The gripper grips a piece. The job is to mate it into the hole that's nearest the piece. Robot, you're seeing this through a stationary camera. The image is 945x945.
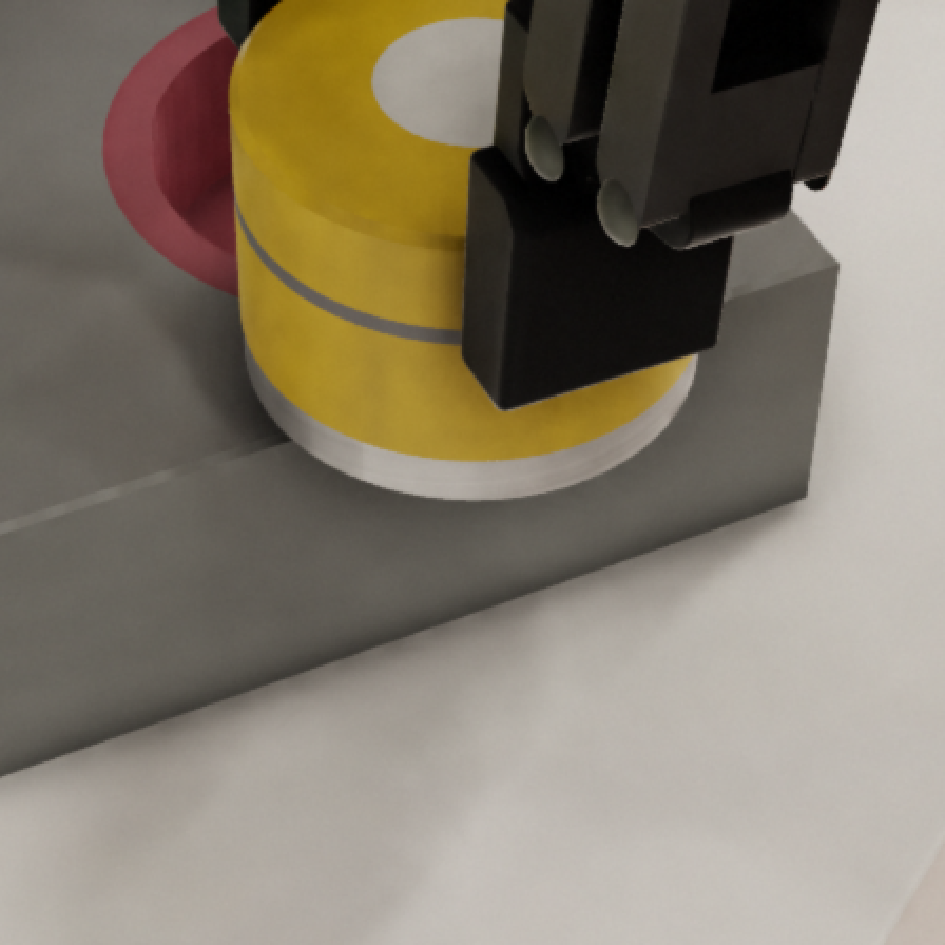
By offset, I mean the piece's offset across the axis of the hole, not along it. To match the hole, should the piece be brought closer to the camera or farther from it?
Farther

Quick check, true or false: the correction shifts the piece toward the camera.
False

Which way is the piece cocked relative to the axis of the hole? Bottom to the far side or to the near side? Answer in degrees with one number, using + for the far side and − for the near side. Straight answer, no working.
0

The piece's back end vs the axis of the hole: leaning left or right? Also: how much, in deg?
0°

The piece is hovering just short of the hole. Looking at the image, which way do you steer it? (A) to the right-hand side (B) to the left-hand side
B

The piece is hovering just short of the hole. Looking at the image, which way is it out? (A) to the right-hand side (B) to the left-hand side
A
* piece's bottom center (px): [470, 341]
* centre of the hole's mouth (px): [378, 136]
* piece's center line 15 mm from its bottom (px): [473, 202]
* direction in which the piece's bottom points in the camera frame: [0.01, 0.68, 0.74]
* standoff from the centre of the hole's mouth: 3.7 mm
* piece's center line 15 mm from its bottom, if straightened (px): [474, 201]
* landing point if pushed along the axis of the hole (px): [469, 374]
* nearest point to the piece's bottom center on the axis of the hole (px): [378, 103]
